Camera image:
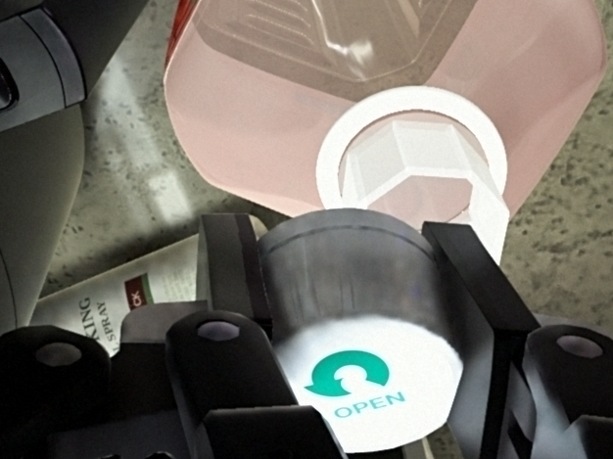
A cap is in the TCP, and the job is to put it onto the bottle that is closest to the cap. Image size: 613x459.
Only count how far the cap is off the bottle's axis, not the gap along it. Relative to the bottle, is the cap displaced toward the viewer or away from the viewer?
Away from the viewer
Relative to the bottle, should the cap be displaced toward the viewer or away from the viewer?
Toward the viewer
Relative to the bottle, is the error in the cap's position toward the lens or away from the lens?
Away from the lens
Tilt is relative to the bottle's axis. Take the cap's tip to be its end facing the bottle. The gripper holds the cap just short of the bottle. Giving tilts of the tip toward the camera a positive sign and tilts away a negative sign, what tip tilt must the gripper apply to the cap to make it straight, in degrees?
-12°
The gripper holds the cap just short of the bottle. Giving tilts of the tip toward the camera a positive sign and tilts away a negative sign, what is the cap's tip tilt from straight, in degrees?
+12°
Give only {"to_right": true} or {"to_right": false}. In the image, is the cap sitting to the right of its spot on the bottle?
{"to_right": false}
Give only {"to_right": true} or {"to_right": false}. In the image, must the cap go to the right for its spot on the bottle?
{"to_right": true}
